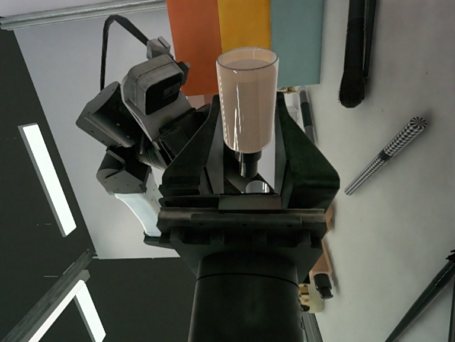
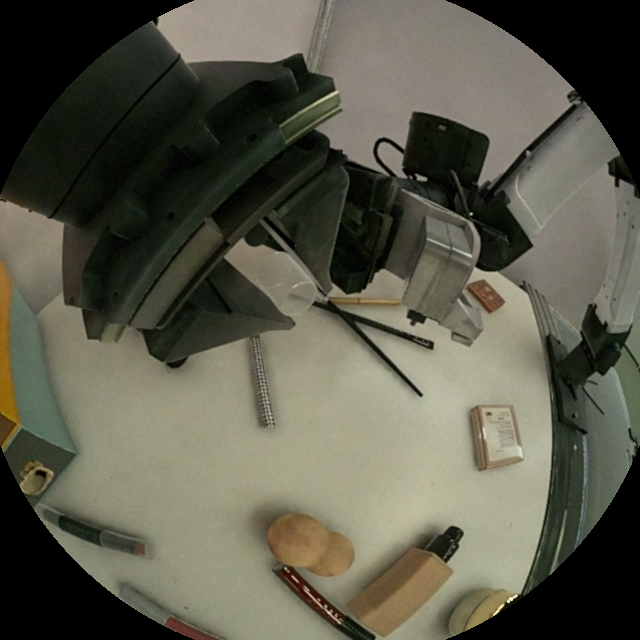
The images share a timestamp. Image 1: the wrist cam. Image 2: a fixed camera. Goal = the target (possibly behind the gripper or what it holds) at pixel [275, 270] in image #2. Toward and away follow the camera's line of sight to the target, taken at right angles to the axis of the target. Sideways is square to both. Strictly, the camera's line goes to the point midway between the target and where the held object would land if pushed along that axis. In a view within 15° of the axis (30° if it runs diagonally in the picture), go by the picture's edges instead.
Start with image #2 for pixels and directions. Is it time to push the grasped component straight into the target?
Not yet. Move the grasped component 5.2 mm left and 7.0 mm farther from the camera. Then slide it straight in.
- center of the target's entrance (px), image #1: (257, 189)
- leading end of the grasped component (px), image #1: (248, 172)
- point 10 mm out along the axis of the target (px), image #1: (257, 182)
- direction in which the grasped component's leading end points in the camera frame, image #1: [0.07, 0.70, 0.71]
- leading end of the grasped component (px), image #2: (257, 235)
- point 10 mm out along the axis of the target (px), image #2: (267, 261)
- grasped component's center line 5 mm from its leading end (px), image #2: (254, 232)
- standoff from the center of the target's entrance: 25.5 mm
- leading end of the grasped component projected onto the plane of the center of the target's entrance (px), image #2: (276, 256)
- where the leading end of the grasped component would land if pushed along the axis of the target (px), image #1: (248, 189)
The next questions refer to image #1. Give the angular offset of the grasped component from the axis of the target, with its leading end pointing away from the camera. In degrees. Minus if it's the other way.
-1.1
